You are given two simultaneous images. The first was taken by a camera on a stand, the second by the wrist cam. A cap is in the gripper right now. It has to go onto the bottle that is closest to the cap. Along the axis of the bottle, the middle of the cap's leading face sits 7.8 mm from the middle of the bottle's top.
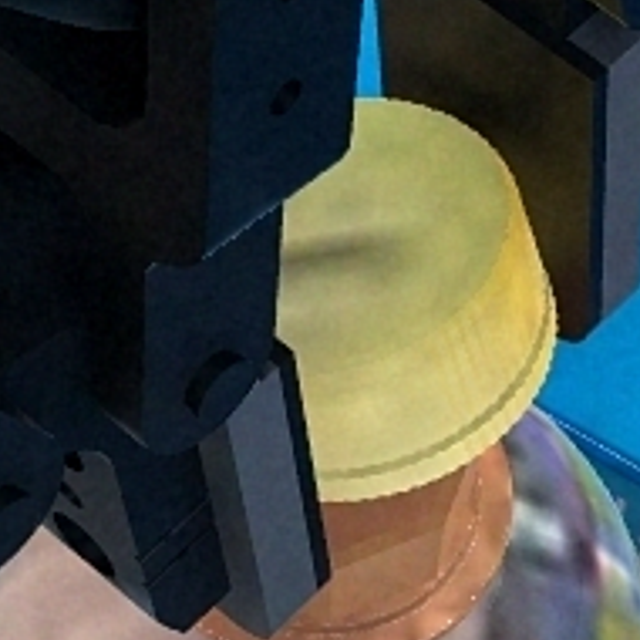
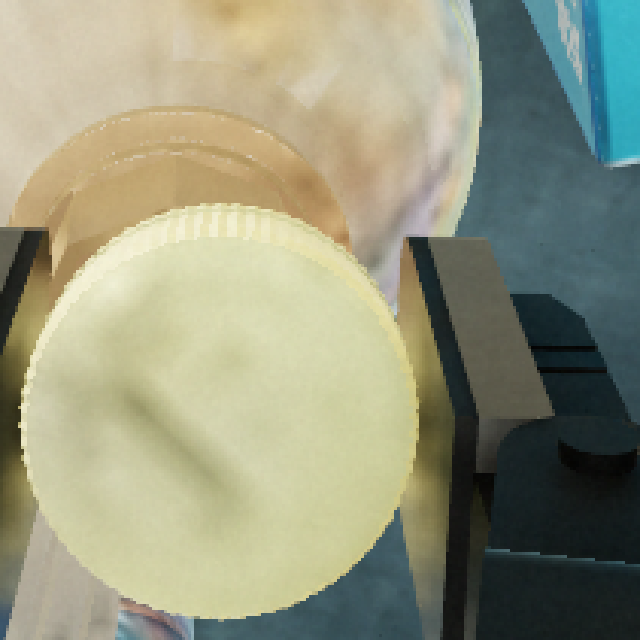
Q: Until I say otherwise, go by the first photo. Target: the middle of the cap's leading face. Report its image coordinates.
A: [366, 350]
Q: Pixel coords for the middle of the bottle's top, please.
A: [327, 427]
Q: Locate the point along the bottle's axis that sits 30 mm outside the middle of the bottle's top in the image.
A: [341, 236]
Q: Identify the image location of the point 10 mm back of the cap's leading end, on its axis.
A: [337, 264]
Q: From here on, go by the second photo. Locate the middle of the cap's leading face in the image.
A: [222, 389]
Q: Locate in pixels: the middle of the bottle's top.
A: [174, 339]
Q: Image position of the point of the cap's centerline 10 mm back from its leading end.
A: [222, 417]
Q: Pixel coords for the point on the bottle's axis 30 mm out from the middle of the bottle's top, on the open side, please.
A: [169, 557]
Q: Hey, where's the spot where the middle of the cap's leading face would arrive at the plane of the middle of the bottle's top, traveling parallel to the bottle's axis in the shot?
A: [221, 340]
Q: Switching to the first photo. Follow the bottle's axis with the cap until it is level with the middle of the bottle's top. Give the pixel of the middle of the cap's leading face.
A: [361, 396]
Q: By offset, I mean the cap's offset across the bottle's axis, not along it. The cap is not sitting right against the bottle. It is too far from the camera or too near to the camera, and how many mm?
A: Too far from the camera, by 3.0 mm.
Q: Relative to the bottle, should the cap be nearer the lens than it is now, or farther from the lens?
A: Nearer
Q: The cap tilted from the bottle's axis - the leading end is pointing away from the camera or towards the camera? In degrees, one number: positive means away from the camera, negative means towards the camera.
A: -12
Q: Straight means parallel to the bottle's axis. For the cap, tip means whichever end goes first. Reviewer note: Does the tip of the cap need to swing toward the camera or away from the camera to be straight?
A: The tip needs to swing 12° away from the camera.
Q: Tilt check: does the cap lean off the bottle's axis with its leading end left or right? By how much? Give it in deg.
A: 16° right
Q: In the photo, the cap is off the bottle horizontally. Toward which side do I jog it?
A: The left side
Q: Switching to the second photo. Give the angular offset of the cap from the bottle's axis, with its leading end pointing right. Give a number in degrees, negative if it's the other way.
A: 1
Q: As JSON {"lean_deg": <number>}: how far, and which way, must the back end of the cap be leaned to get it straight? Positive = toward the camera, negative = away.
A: {"lean_deg": -20}
